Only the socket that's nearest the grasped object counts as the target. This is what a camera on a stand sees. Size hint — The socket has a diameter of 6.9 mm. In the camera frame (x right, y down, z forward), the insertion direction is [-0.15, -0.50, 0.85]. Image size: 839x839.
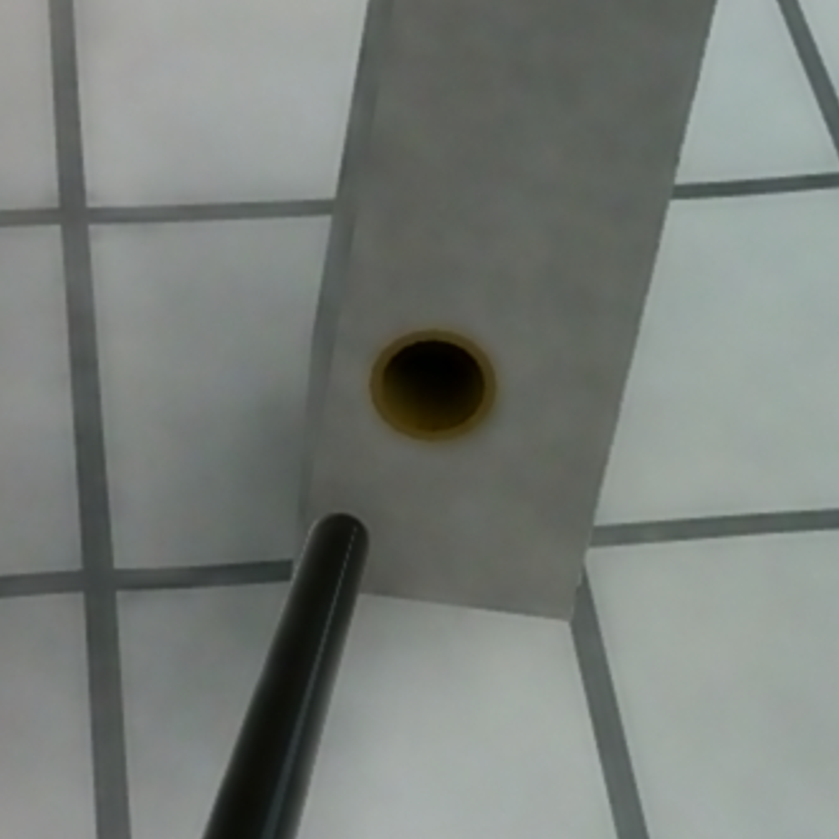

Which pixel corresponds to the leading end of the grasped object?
(341, 533)
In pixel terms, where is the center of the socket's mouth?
(433, 386)
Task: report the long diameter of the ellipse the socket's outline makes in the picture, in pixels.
105 px
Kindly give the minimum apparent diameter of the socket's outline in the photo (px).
92 px
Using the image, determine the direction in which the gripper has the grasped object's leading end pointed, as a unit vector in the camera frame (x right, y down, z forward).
[-0.03, -0.48, 0.87]
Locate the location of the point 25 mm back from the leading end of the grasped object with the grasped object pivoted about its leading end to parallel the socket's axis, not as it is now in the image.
(330, 753)
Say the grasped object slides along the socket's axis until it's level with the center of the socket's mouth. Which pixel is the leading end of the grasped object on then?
(344, 490)
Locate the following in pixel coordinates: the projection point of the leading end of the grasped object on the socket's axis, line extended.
(433, 426)
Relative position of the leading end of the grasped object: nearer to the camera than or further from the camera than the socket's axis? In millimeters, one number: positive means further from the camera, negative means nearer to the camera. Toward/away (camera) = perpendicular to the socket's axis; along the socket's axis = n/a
+8
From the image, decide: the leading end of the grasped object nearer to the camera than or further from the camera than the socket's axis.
Further
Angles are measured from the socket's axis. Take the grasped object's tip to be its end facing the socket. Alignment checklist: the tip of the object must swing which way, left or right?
left
